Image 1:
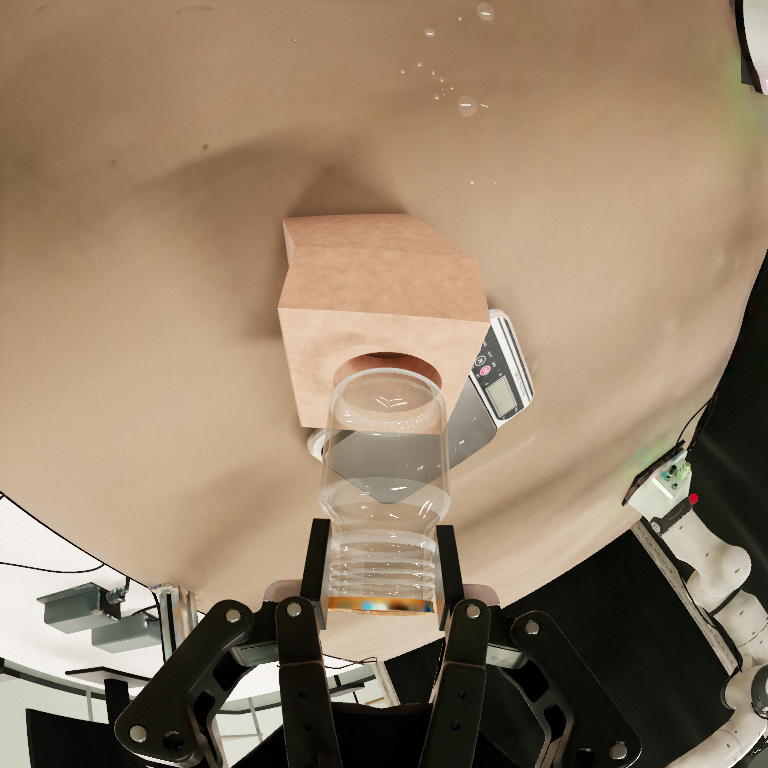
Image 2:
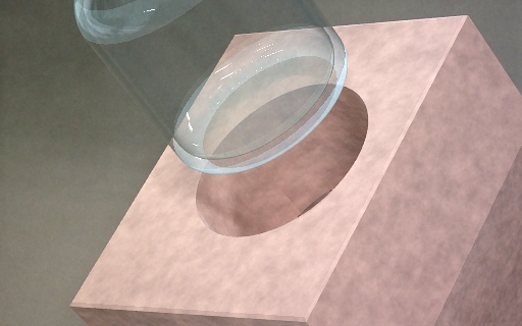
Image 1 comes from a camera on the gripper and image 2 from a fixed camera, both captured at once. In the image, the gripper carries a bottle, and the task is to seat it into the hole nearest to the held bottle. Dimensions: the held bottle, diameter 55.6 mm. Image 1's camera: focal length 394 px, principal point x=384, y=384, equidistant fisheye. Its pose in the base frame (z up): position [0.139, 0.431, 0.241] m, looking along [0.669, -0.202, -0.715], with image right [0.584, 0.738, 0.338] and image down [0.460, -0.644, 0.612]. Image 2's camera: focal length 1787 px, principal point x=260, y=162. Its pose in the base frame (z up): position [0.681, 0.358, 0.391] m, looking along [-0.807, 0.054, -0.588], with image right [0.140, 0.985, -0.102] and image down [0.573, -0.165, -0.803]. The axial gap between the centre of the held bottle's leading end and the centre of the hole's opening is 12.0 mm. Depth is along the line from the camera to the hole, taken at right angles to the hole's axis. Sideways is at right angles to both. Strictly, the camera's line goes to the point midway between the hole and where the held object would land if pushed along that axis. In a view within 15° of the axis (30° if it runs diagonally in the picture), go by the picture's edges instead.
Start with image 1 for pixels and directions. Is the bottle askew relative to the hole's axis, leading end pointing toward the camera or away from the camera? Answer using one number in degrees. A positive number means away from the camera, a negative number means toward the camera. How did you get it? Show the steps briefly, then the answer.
If it were straight, the bottle would be seen about 58° from end-on
It's seen about 56° from end-on
Its rear end leans 58 - 56 = 2° toward the camera, so its leading end points away from the camera
So: 2

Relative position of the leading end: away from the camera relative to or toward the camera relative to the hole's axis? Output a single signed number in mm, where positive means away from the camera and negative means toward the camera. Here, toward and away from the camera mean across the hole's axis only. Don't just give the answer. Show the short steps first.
Image 1: leading end at x=388, y=398, hole at x=387, y=385
Image 2: leading end at x=269, y=110, hole at x=280, y=158
Let g be the gap along the axis, d the offset away from image 1's camera, and s the offset to the right in image 1
s ≈ 0.6 mm
In image 1 it looks 6.2 mm out along the axis: 0.84 g + 0.55 d = 6.2
In image 2 it looks 12.3 mm out along the axis: 0.83 g - 0.36 d - 0.42 s = 12.3
Solving: g = 12.0 mm, d = -7.1 mm
So: -7.1
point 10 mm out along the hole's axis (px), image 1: x=386, y=402
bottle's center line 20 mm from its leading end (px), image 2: x=231, y=59
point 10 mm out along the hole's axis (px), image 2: x=261, y=134
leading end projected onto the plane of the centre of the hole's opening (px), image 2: x=291, y=139
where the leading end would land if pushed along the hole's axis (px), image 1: x=388, y=378

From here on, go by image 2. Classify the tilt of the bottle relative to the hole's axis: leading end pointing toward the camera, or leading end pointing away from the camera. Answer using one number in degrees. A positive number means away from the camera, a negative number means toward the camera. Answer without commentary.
-3

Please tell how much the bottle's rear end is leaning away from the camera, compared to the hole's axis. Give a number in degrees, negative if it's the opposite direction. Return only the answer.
3
